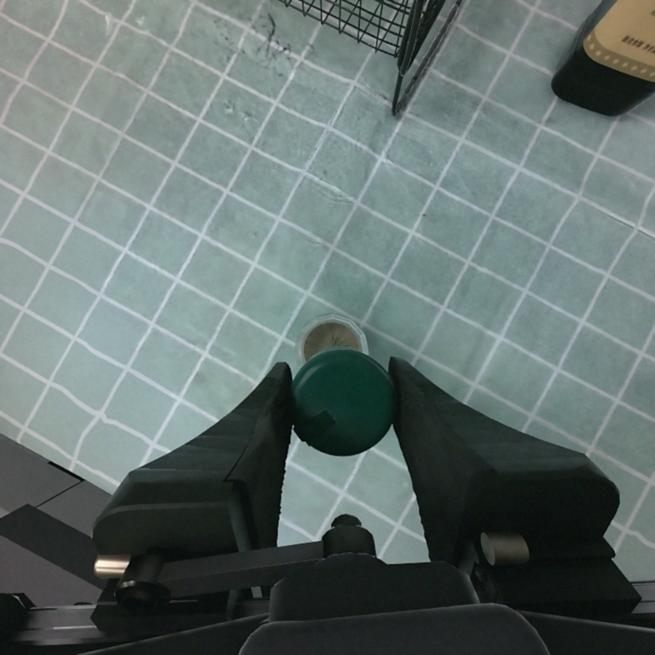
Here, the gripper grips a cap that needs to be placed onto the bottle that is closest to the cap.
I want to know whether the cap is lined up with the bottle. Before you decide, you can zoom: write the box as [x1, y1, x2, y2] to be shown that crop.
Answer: [190, 260, 450, 520]
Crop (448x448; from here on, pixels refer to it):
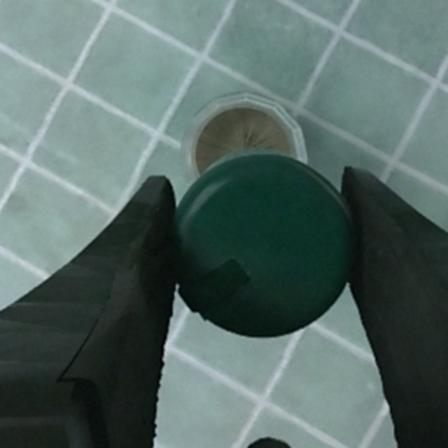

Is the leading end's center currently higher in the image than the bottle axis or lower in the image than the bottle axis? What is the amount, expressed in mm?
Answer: 14.1 mm lower
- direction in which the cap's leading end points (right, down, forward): [0.02, -0.11, 0.99]
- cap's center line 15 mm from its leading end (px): (259, 239)

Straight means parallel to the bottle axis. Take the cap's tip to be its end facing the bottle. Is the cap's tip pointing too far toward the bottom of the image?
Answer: No

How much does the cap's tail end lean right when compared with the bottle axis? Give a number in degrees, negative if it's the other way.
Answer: 0
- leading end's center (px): (257, 217)
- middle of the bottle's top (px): (242, 156)

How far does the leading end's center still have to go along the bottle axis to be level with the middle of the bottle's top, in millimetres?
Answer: Can't tell exactly when looking along the axis: roughly 0 to 6 mm. A side view would settle it.
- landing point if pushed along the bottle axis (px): (257, 214)
